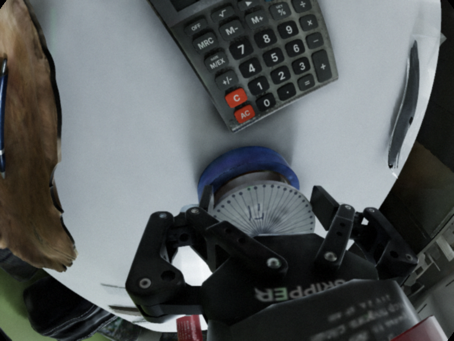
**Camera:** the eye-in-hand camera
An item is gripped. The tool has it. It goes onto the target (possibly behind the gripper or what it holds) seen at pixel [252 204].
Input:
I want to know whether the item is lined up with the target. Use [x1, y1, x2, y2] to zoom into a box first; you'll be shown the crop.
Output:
[140, 100, 340, 300]
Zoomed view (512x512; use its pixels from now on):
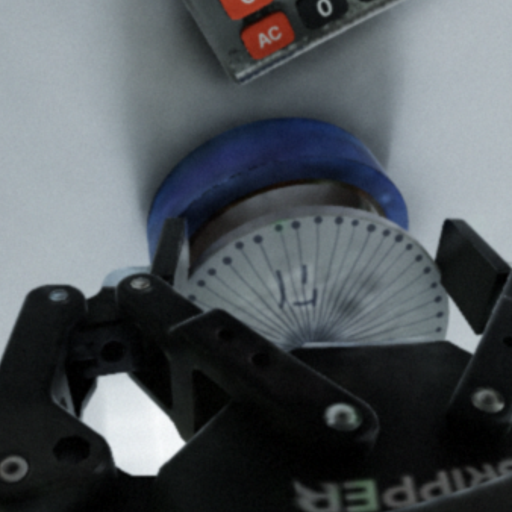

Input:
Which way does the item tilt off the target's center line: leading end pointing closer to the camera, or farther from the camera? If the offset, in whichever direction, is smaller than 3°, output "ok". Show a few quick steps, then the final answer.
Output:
If it were straight, the item would be seen about 59° from end-on
It's seen about 39° from end-on
Its tail end leans 59 - 39 = 20° closer to the camera, so its leading end points farther from the camera
=> farther

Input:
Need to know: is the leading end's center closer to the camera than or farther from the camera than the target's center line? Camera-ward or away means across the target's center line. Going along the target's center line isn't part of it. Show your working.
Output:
Leading end at (308, 335), target at (287, 266)
Gap along the axis ≈ 20.8 mm
Pushed straight on, it lands at (293, 292)
Its miss has a component of 26.4 px farther from the camera
Scale that way ≈ 1.64 px/mm
Offset = 26.4 / 1.64 = 16.1 mm
=> farther

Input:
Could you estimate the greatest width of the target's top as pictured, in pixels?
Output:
267 px

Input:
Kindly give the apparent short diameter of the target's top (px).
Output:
172 px

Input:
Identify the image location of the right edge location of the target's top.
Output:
(409, 216)

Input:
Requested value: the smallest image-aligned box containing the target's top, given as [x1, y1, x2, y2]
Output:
[152, 156, 407, 344]

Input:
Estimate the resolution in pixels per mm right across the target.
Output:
2.8

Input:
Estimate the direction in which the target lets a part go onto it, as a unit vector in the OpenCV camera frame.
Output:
[-0.18, -0.59, 0.79]

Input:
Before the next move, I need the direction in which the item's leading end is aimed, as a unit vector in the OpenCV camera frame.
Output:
[0.00, -0.33, 0.94]

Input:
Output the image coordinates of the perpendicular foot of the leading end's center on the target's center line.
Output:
(304, 310)

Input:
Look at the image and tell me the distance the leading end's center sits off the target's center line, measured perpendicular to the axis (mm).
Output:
16.2 mm
